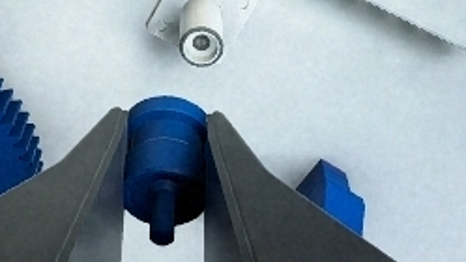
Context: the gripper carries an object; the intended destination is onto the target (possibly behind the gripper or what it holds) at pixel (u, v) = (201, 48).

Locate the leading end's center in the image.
[167, 126]

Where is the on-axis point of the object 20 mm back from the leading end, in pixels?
[162, 227]

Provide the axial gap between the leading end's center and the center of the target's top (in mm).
23.9 mm

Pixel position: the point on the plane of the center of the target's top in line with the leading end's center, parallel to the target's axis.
[171, 59]

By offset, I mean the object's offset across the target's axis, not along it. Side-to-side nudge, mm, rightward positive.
5.7 mm

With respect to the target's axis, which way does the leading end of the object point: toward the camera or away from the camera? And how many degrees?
Toward, 15°

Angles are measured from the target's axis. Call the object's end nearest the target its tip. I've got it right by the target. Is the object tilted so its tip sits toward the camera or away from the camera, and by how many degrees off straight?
Tip toward the camera, 15°

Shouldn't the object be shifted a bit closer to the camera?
Yes

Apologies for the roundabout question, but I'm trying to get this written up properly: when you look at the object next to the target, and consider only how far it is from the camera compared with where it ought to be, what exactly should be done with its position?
Move it closer to the camera
